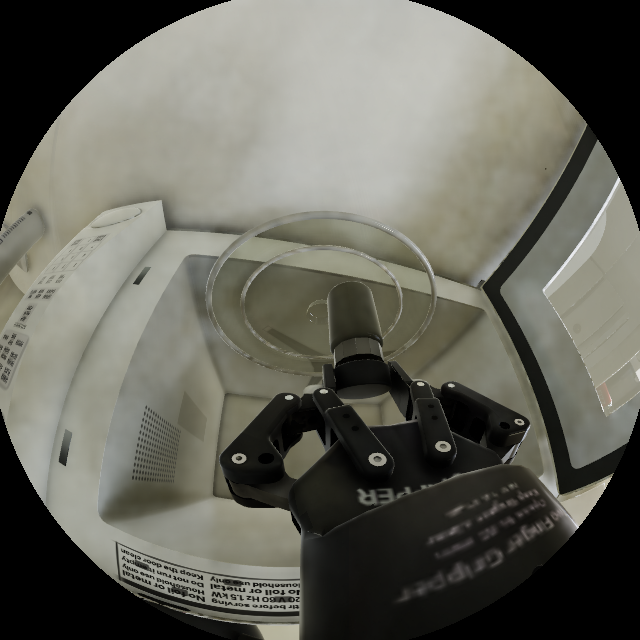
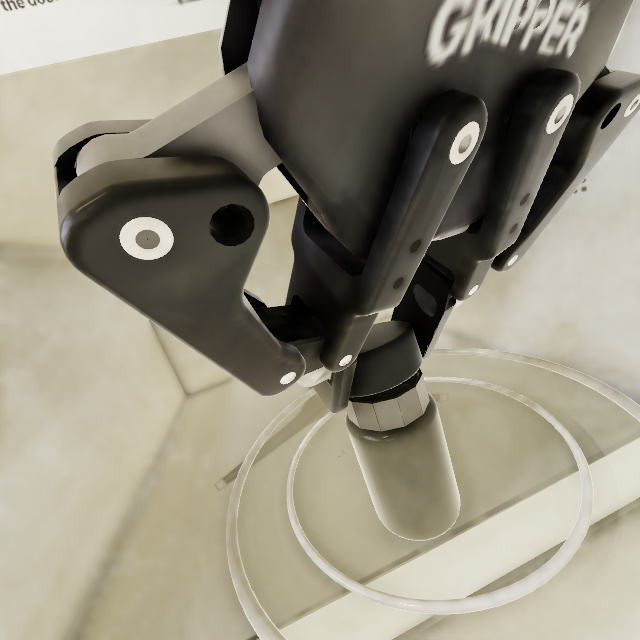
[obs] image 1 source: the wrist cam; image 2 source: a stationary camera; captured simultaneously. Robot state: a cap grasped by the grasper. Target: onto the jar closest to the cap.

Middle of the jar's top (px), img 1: (359, 366)
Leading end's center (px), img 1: (360, 370)
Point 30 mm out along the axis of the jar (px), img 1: (364, 404)
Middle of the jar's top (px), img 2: (379, 378)
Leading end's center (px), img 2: (375, 373)
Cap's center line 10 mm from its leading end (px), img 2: (367, 352)
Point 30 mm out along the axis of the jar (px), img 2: (360, 316)
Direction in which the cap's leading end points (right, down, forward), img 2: [0.36, 0.92, 0.15]
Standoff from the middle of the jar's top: 2.6 mm
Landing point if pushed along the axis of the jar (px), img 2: (376, 378)
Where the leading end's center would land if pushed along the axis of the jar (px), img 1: (359, 367)

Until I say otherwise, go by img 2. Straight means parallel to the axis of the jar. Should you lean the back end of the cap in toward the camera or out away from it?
toward

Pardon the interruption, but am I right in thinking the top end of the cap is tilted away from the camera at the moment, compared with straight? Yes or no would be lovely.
Yes

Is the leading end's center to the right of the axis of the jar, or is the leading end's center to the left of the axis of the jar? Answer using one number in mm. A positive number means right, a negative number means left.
-1.1

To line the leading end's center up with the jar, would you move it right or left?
Right

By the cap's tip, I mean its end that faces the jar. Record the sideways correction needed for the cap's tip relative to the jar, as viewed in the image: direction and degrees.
Left, 3°

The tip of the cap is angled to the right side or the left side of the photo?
It is angled to the right side.
